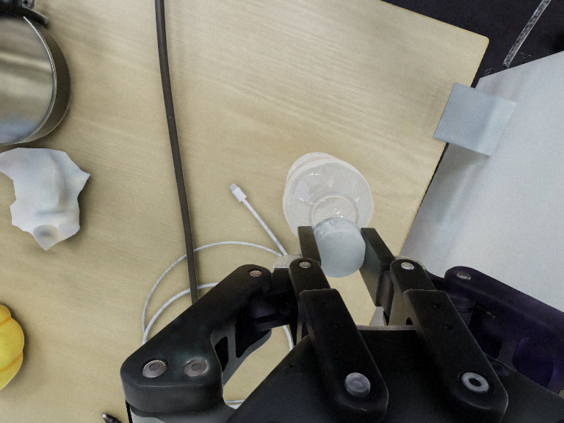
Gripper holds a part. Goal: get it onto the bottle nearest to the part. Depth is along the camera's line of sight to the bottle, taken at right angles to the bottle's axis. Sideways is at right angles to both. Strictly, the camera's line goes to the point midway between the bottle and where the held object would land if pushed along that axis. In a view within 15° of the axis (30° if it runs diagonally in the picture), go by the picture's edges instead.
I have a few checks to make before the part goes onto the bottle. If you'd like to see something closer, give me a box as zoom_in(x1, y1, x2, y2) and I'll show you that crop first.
zoom_in(270, 160, 390, 280)
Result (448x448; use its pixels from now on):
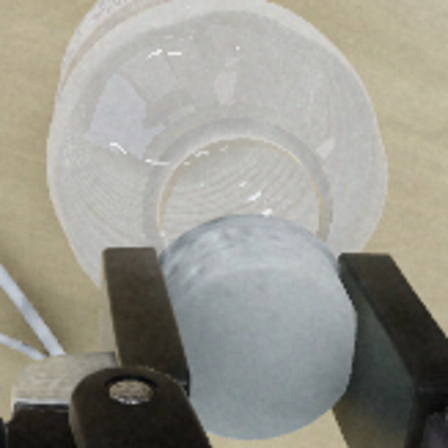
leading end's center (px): (241, 311)
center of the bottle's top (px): (238, 216)
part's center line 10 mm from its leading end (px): (255, 346)
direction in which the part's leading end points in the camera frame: [-0.03, -0.36, 0.93]
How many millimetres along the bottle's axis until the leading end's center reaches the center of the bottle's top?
Unclear from nearly end-on: roughly 27 to 48 mm. A side view would settle it.
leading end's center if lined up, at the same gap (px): (265, 270)
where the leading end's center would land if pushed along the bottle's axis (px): (218, 251)
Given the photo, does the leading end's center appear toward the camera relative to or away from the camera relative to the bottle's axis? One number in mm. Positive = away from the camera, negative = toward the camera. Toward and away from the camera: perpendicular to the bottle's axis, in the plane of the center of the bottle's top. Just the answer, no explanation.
4.0
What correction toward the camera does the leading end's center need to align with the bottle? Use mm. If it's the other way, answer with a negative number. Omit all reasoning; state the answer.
4.0
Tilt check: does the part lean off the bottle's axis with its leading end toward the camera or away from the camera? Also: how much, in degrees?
toward, 10°
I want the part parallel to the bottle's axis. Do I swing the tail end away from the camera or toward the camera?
toward
